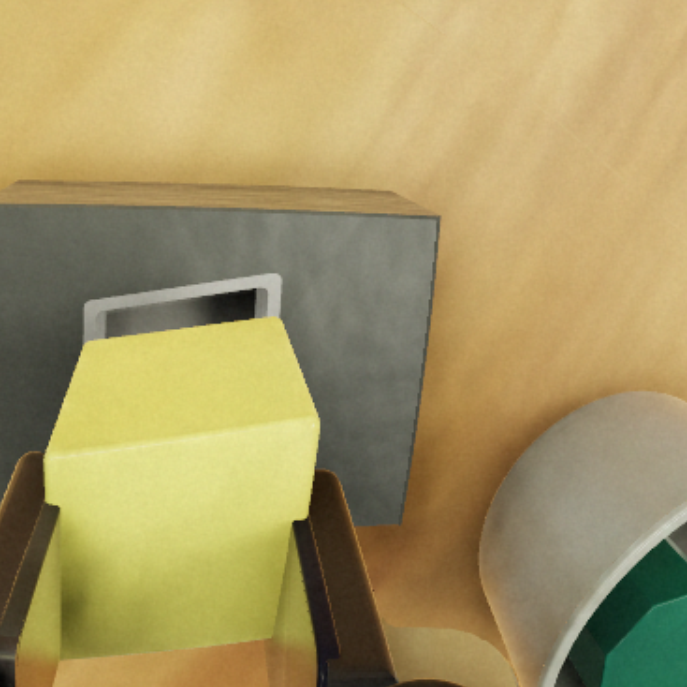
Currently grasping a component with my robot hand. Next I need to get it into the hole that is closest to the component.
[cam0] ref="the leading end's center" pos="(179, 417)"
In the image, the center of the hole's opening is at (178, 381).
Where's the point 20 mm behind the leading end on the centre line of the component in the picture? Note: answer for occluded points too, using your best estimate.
(178, 489)
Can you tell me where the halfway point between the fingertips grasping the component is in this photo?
(174, 530)
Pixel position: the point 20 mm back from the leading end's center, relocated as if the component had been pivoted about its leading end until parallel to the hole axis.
(178, 482)
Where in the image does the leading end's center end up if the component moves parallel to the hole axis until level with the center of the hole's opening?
(179, 359)
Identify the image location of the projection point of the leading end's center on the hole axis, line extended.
(178, 443)
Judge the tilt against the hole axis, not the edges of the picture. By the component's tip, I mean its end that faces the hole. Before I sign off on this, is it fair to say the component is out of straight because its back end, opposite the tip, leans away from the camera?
Yes
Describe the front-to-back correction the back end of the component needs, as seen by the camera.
Leaning toward the camera
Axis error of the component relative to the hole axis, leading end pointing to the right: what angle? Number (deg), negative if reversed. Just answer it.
0
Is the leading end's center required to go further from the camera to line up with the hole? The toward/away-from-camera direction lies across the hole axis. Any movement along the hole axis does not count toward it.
yes
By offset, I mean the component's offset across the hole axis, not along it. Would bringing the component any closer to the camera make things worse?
Yes
